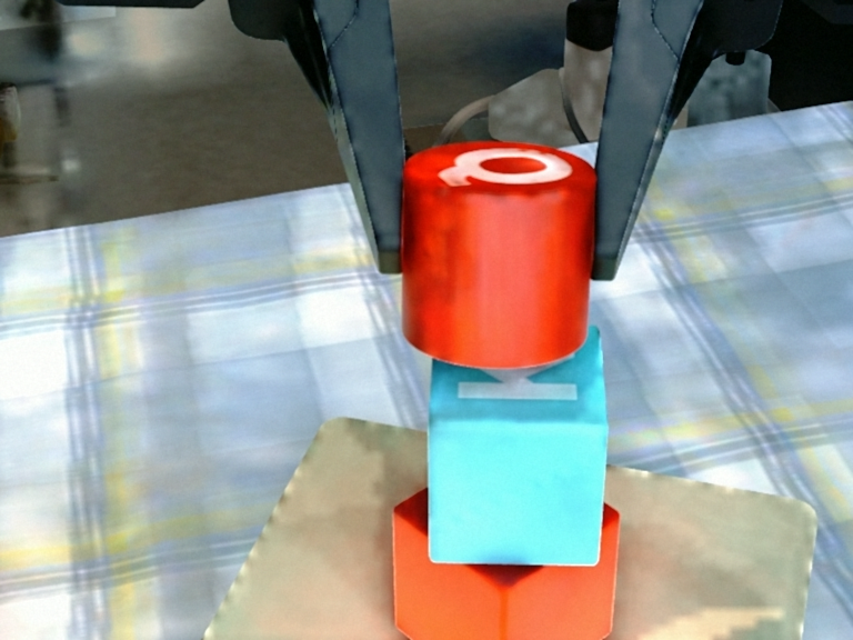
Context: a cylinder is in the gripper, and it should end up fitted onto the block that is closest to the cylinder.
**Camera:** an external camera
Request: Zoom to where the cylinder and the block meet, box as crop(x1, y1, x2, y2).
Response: crop(350, 130, 770, 550)
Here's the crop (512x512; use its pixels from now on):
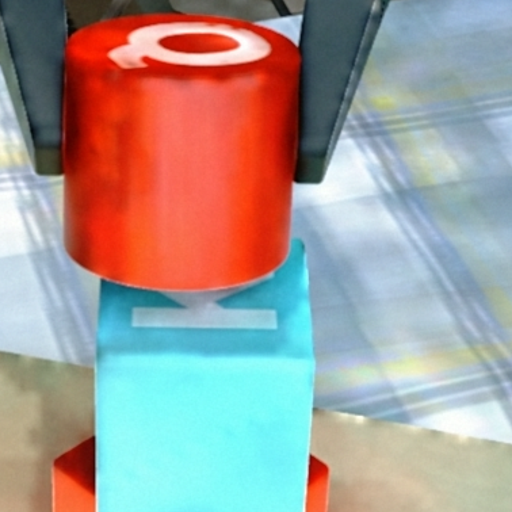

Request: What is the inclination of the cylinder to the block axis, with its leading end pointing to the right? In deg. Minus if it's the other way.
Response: -1

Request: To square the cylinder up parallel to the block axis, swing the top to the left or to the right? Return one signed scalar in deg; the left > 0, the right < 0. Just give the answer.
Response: 1

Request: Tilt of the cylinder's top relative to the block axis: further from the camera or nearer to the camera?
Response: further

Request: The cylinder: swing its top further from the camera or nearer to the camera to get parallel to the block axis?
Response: nearer

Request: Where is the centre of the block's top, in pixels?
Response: (204, 294)

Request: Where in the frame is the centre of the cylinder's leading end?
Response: (175, 247)

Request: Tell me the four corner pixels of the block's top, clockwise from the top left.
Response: (101, 231), (305, 234), (317, 363), (93, 360)

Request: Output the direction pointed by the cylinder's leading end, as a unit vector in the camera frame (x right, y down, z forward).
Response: [-0.02, 0.93, 0.38]

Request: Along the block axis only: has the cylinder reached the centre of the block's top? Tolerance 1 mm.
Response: no

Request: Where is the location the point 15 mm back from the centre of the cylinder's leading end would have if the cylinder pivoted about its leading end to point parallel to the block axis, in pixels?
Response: (177, 153)

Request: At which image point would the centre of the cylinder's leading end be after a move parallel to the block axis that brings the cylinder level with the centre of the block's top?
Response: (174, 295)
